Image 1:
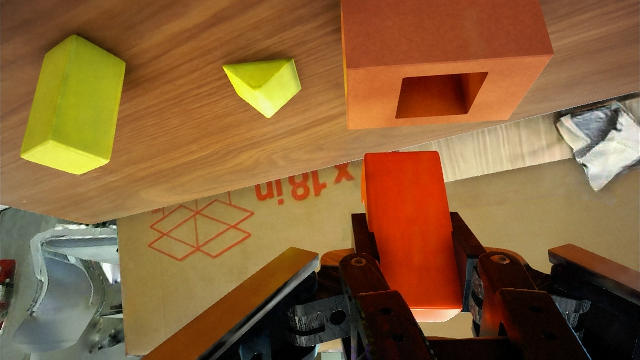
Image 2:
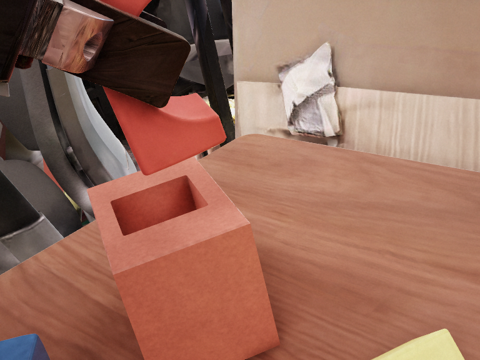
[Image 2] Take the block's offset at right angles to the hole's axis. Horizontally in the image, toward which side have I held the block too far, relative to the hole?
The right.

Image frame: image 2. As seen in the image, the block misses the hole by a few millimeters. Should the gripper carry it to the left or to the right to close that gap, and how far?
To the left, 12.8 mm

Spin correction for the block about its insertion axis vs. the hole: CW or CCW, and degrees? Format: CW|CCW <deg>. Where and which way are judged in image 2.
CCW 2

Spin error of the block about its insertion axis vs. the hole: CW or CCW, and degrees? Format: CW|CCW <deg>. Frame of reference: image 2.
CW 2

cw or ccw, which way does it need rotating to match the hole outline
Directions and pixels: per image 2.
ccw

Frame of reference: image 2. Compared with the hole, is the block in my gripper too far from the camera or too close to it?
It's too close to the camera.

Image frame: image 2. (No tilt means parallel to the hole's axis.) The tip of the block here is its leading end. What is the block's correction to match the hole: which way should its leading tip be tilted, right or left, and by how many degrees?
Left, 6 degrees

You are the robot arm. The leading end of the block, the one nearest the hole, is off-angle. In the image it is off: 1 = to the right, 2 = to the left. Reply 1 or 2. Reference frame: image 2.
1

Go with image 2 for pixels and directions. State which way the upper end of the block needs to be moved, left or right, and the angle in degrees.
Right, 6 degrees
